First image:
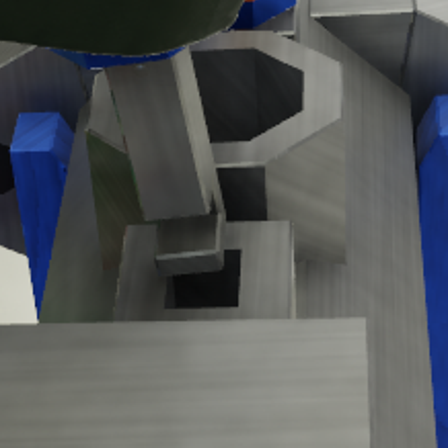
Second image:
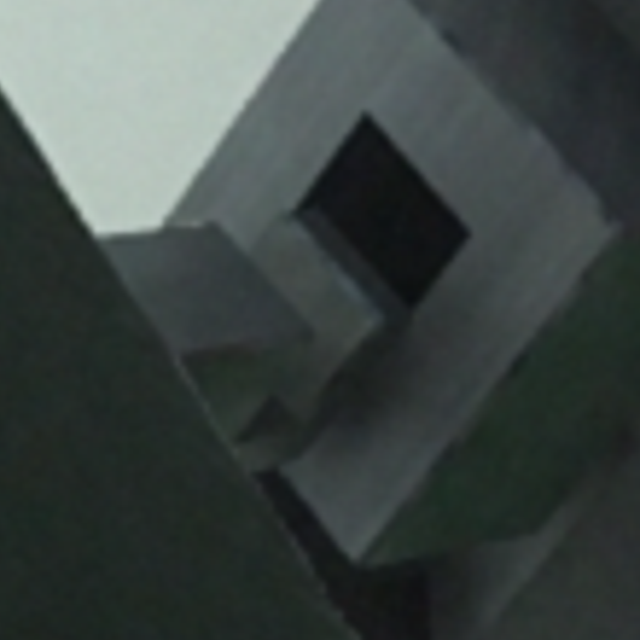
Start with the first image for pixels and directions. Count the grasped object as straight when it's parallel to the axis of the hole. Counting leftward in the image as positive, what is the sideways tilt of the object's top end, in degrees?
6°

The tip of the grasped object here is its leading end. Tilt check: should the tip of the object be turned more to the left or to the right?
left

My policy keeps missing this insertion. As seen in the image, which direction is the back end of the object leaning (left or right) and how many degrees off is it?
Left, 6 degrees

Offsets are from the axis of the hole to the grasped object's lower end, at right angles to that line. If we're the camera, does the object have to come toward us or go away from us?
toward us

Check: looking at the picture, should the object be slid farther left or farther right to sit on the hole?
Farther right

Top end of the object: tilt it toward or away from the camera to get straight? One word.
away

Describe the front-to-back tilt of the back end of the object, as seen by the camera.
Leaning toward the camera
